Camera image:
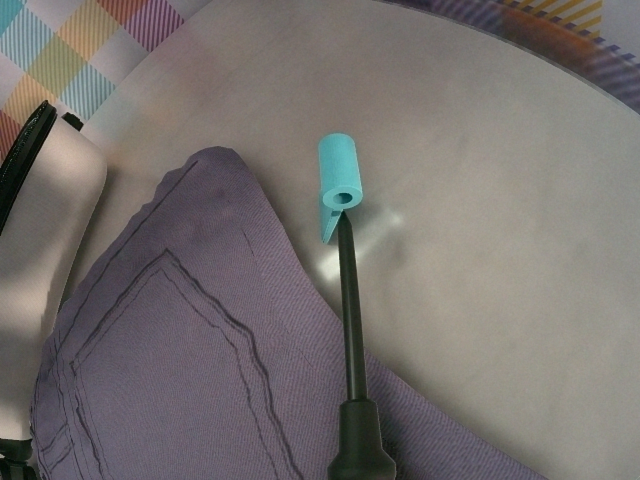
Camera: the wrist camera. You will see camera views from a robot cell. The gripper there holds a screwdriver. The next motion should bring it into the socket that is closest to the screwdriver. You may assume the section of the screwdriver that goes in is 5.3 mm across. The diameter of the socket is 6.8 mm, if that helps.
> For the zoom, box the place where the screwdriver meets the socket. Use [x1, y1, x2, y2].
[280, 180, 400, 300]
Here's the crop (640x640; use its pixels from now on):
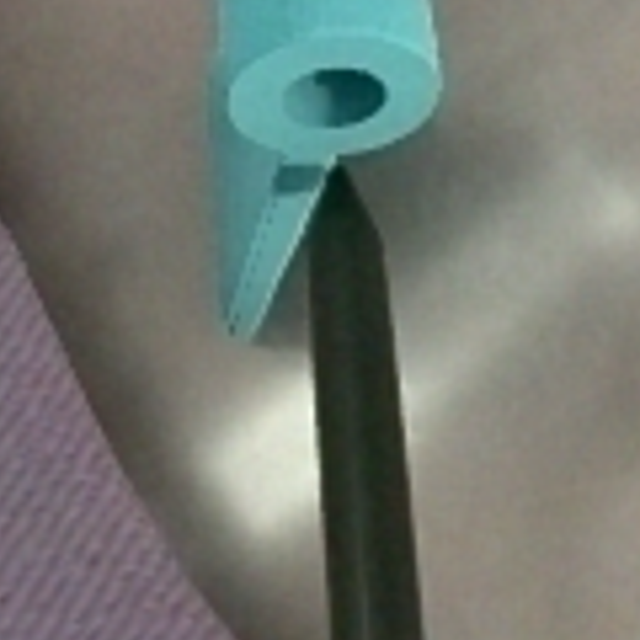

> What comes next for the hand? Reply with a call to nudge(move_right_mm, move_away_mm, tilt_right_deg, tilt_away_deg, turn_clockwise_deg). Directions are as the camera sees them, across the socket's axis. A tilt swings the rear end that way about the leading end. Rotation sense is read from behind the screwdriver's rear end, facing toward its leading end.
nudge(0.3, -8.5, 1, 12, 0)

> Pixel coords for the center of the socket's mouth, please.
(333, 99)

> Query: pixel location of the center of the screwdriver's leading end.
(337, 173)

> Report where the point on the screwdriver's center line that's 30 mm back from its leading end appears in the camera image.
(370, 554)

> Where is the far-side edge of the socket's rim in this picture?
(336, 128)

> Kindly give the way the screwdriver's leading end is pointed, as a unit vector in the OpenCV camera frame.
[-0.02, -0.78, 0.63]

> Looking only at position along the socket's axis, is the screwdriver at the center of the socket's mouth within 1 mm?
Yes

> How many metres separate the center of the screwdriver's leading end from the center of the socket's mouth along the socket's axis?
0.000 m

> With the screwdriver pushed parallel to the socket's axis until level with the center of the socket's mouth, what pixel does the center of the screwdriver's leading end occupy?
(337, 169)
